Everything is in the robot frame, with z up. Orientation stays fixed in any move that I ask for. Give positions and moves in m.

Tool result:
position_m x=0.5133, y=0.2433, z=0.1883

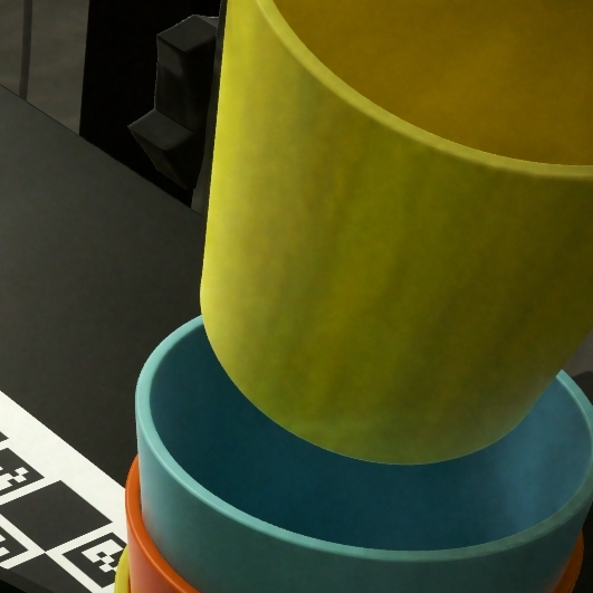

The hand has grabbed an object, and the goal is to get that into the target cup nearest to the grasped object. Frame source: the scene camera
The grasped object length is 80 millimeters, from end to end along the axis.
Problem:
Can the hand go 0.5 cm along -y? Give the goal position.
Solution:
x=0.5133, y=0.2383, z=0.1883
